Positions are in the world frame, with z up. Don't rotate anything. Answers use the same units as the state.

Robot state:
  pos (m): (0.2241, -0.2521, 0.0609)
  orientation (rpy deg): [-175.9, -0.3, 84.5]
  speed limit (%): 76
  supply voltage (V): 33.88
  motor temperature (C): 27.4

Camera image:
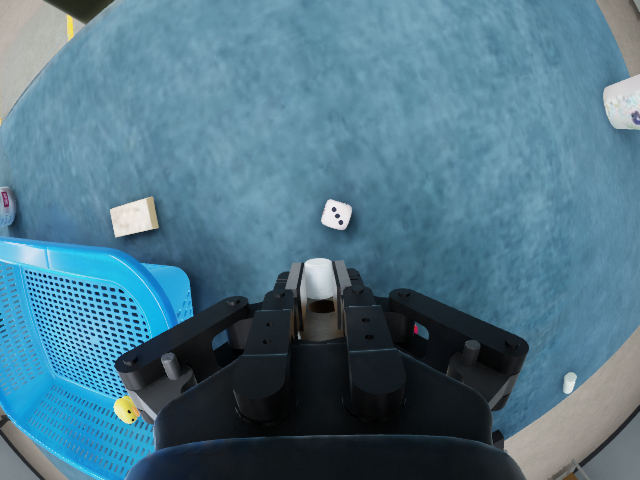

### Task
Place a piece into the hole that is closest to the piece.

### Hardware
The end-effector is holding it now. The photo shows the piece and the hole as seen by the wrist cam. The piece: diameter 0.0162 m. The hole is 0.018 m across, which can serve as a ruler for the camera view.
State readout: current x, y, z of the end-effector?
(0.2241, -0.2521, 0.0609)
